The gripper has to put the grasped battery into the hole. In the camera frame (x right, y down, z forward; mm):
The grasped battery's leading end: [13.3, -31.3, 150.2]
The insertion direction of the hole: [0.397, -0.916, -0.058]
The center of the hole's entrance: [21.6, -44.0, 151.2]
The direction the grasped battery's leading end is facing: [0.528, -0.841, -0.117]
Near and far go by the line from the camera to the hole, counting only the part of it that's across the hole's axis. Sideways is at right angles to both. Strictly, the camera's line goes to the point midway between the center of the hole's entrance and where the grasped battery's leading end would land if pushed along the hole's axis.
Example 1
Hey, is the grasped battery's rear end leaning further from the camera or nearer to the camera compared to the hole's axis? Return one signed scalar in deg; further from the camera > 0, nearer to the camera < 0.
3

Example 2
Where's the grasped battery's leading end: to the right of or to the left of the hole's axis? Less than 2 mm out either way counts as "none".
Left

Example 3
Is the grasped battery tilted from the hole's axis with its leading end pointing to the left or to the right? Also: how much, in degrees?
Right, 9 degrees

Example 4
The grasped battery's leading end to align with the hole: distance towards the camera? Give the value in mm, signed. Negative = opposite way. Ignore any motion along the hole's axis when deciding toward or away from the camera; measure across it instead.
-2
